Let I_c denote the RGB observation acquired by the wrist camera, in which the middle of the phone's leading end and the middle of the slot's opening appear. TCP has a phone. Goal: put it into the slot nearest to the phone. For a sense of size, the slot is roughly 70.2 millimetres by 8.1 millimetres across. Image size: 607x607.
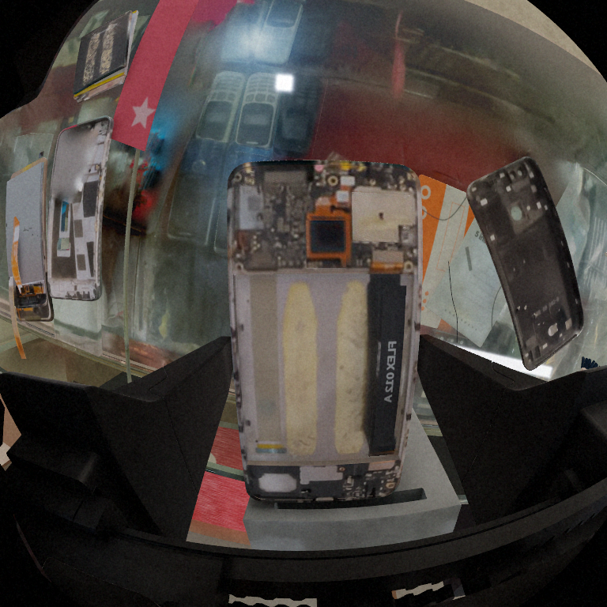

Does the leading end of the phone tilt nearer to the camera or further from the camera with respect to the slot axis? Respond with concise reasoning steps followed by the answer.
Leading end at (322, 498)
50 mm back along its center line: (324, 404)
If it were straight, that would be at (316, 406)
The difference has a component of 2.1 px further from the camera
At about 1.24 px/mm, that's 2.1 / 1.24 = 1.7 mm
Its back end leans asin(1.7 / 50) = 2° that way, so its leading end points nearer to the camera
Answer: nearer
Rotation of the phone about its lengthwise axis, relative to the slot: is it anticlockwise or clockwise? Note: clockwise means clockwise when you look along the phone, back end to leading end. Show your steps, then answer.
Across its leading end, its midline runs from (255, 497) to (388, 492)
Matched to the slot, that would run from (256, 494) to (389, 496)
So it's rolled about 4° anticlockwise
Answer: anticlockwise
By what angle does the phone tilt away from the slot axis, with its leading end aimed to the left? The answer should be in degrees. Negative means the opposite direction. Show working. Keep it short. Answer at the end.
Leading end at (322, 498)
50 mm back along its center line: (324, 404)
If it were straight, that would be at (316, 406)
The difference has a component of 8.5 px to the right
At about 2.63 px/mm, that's 8.5 / 2.63 = 3.2 mm
Its back end leans asin(3.2 / 50) = 4° that way, so its leading end points to the left
Answer: 4
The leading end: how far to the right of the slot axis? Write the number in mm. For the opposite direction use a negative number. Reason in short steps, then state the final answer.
Leading end at (322, 498), slot at (350, 501)
Gap along the axis ≈ 3.2 mm
Pushed straight in, it lands at (323, 502)
Its miss has a component of 27.8 px to the left
Scale that way ≈ 2.19 px/mm
Offset = 27.8 / 2.19 = 12.7 mm
Answer: -12.7
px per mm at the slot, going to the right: 2.2
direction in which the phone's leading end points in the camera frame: [0.01, 0.99, 0.13]
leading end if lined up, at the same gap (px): (350, 497)
